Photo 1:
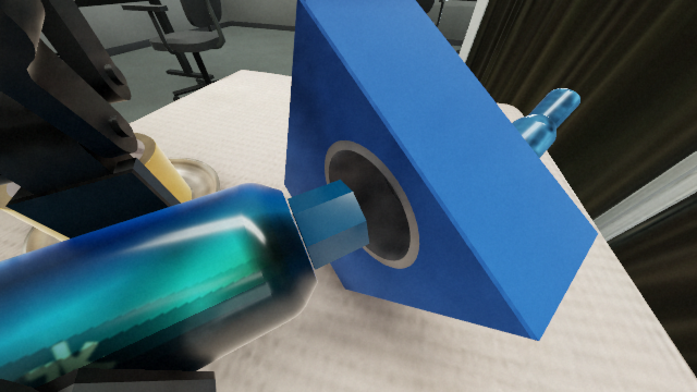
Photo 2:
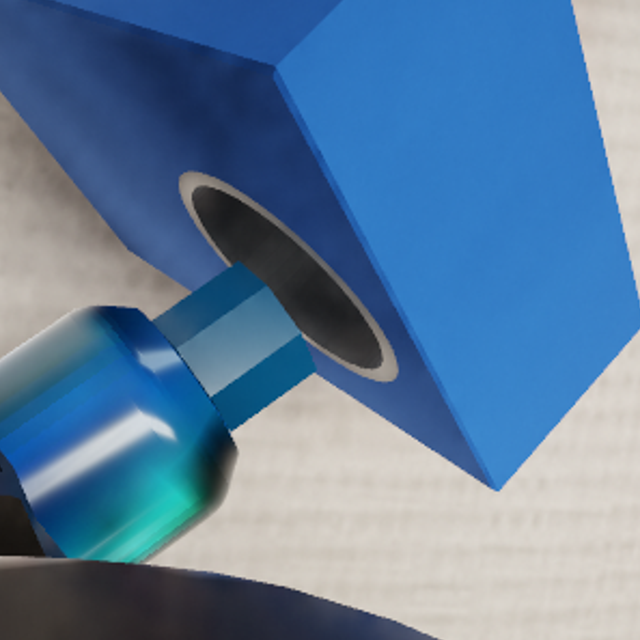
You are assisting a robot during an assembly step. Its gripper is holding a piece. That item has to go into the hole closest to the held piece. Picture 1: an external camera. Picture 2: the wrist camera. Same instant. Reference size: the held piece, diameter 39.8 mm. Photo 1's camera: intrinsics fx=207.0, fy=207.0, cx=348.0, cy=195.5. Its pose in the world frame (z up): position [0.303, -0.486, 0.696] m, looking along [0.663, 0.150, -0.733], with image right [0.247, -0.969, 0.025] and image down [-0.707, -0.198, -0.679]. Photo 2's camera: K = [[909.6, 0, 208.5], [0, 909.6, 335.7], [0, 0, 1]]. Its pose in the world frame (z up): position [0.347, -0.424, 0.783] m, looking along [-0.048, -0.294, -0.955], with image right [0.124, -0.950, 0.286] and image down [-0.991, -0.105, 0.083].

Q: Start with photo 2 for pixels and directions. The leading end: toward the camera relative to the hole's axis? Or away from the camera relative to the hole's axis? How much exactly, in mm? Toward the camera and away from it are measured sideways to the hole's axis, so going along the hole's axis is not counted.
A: Toward, 3.3 mm
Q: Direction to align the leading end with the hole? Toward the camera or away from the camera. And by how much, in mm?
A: Away, 3.3 mm
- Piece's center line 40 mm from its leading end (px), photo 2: (73, 461)
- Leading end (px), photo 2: (274, 319)
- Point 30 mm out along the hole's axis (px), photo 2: (161, 408)
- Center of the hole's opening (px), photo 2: (284, 280)
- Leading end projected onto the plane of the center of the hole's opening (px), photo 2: (301, 290)
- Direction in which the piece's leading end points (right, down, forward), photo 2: [0.81, -0.57, 0.14]
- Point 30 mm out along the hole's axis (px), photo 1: (285, 253)
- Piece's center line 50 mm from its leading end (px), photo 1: (179, 285)
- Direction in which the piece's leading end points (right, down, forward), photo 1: [0.89, -0.35, 0.29]
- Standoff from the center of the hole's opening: 6.8 mm
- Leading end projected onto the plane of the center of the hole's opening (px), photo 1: (367, 204)
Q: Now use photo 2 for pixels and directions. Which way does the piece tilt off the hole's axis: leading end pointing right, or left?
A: Right
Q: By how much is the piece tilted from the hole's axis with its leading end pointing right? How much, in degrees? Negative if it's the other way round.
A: 11
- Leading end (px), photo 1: (351, 213)
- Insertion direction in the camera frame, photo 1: [0.79, -0.43, 0.43]
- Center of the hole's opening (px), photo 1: (362, 207)
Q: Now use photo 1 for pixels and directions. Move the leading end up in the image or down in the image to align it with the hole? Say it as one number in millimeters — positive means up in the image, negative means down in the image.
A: -0.3
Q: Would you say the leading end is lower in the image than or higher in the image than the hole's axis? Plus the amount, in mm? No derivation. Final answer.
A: Higher, 0.3 mm
